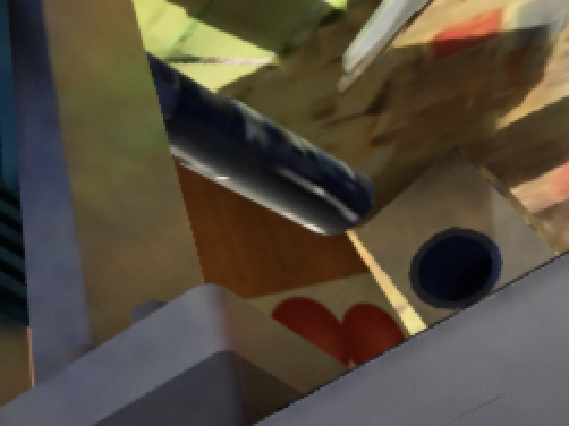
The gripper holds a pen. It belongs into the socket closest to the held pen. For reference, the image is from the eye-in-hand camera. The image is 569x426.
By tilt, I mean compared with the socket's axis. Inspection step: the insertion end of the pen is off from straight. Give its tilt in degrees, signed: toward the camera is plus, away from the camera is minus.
7°
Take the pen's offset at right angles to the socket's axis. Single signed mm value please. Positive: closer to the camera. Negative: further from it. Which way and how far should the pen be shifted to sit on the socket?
-3
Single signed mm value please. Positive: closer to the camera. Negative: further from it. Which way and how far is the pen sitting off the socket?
3
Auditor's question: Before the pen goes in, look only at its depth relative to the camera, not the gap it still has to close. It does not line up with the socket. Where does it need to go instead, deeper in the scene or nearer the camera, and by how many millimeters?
Deeper in the scene, 3 mm
